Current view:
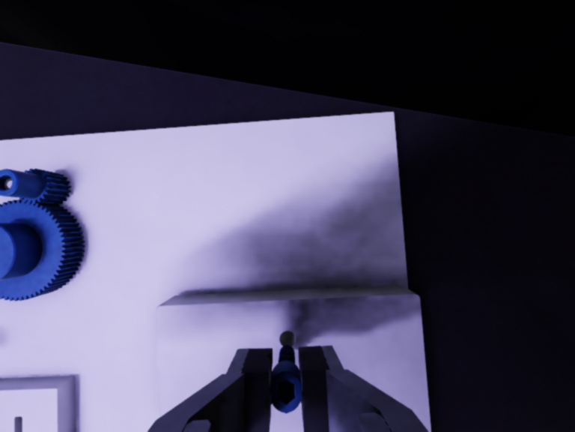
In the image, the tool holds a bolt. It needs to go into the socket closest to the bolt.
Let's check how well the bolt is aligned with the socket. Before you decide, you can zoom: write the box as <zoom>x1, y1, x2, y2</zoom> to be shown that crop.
<zoom>220, 300, 350, 430</zoom>
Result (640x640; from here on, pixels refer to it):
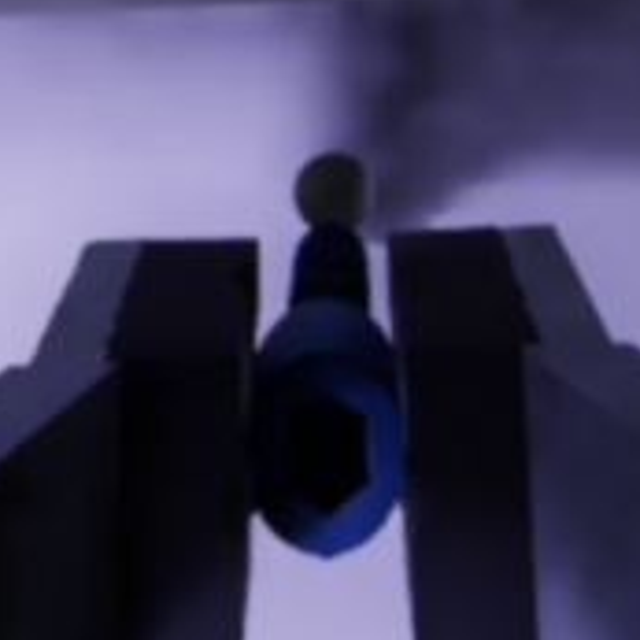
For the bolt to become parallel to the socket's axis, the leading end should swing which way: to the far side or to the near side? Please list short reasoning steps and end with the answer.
If it were straight, the bolt would be seen about 37° from end-on
It's seen about 23° from end-on
Its tail end leans 37 - 23 = 14° to the near side, so its leading end points to the far side
So: near side
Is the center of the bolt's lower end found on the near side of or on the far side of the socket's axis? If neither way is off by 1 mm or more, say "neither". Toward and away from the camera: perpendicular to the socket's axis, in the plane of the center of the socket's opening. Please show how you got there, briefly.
Leading end at [330, 263], socket at [333, 194]
Gap along the axis ≈ 5.7 mm
Pushed straight in, it lands at [332, 224]
Its miss has a component of 30.3 px to the far side
Scale that way ≈ 9.04 px/mm
Offset = 30.3 / 9.04 = 3.4 mm
So: far side
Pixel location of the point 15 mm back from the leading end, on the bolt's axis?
[327, 348]
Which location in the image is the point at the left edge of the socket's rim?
[294, 192]
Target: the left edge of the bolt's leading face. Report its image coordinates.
[292, 261]
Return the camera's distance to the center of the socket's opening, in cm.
11.7 cm
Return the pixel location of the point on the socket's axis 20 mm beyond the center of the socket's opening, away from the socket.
[327, 349]
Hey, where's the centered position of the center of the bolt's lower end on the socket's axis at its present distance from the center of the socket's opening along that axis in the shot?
[332, 231]
